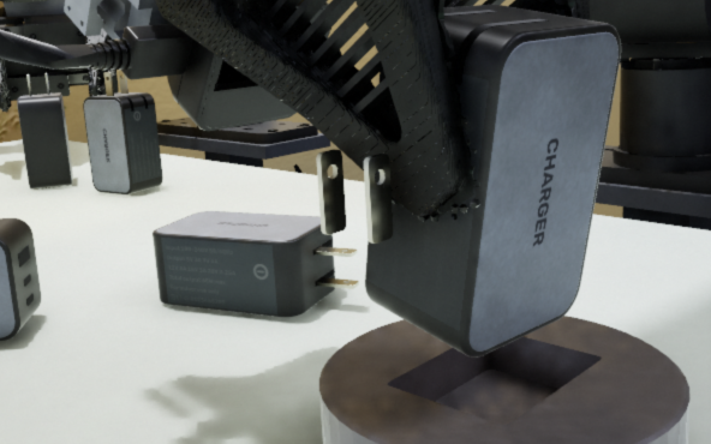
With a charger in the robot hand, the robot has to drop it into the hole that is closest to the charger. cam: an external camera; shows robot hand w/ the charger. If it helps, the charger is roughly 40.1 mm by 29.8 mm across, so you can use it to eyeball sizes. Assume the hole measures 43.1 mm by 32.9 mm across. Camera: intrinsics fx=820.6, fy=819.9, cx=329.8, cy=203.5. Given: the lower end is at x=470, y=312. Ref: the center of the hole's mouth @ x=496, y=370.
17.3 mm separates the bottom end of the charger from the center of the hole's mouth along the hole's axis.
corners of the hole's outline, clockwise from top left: x=384, y=384, x=489, y=328, x=604, y=357, x=505, y=426
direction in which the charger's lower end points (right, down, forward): [-0.05, 0.93, 0.36]
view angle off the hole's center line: 65.5 degrees
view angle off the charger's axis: 62.4 degrees
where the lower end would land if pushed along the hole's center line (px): x=472, y=382
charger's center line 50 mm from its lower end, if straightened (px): x=464, y=90

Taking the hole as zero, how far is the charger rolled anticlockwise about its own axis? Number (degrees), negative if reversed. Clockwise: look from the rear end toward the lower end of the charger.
-5.7

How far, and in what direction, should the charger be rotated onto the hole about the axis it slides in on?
5.7 degrees counterclockwise

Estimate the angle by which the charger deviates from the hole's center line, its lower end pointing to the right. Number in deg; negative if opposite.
-7.6

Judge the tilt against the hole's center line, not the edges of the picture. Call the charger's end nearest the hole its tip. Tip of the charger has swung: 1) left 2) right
1

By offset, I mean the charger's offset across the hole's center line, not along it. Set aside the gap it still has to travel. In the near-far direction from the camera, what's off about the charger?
It's too near the camera.

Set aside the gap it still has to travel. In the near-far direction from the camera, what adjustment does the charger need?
Move it farther from the camera.

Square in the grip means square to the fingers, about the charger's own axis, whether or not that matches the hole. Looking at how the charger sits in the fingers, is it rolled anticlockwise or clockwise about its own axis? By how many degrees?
clockwise, 1.1 degrees

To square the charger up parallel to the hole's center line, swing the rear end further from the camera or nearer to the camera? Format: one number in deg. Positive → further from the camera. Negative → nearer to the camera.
+7.2
